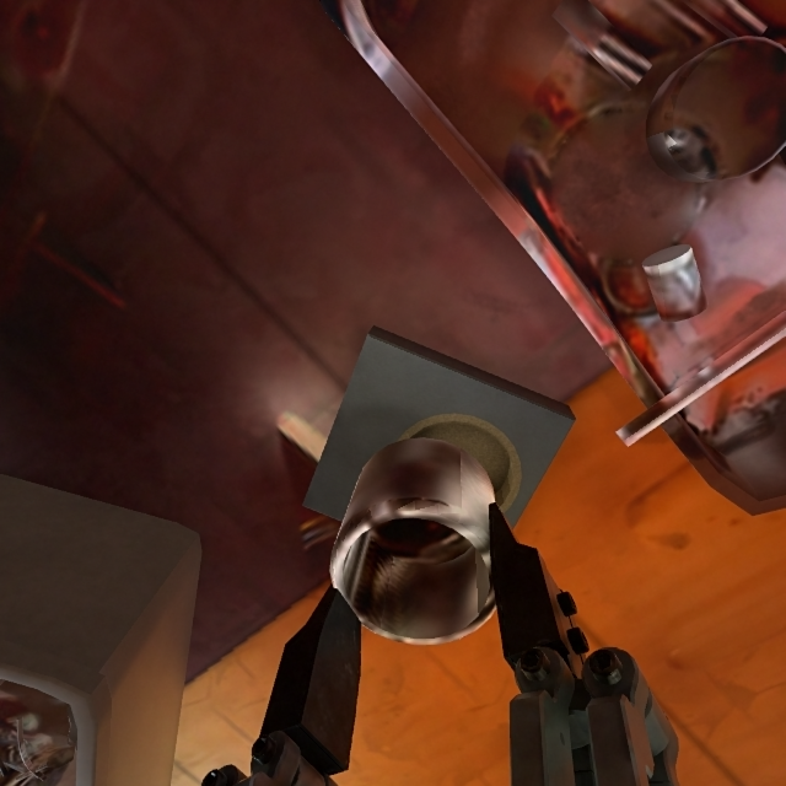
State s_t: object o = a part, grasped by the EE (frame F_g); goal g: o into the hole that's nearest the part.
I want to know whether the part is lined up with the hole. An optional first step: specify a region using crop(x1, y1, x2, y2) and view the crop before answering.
crop(240, 290, 610, 660)
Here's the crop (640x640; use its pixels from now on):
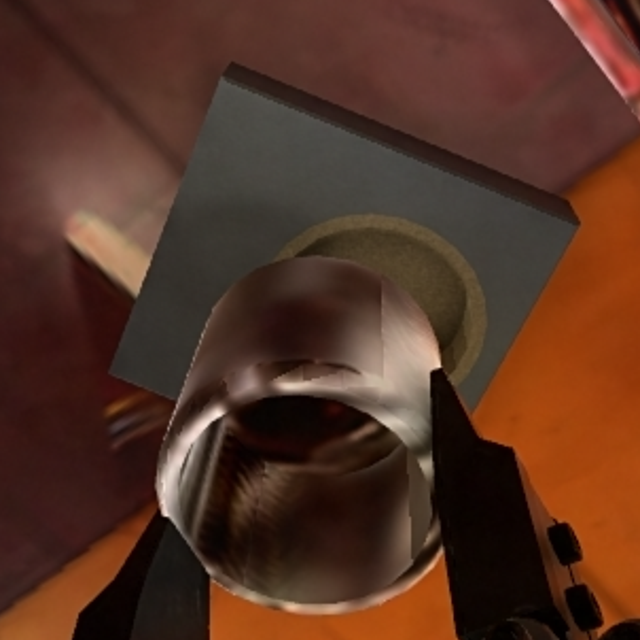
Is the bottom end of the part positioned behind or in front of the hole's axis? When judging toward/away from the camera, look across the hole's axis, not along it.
In front
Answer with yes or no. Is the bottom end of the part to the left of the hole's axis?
Yes
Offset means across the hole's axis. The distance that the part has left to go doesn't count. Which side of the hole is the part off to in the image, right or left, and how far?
Left, 12 mm
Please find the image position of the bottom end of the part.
(318, 365)
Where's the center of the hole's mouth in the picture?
(369, 320)
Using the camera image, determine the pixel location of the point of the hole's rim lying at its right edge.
(472, 327)
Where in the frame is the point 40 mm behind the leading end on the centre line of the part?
(303, 482)
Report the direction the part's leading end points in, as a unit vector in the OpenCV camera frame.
[0.12, -0.33, 0.93]
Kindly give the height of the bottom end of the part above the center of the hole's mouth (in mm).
44 mm
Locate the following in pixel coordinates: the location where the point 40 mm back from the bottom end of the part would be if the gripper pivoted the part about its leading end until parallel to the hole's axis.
(306, 482)
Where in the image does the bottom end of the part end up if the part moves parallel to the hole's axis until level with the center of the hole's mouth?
(327, 277)
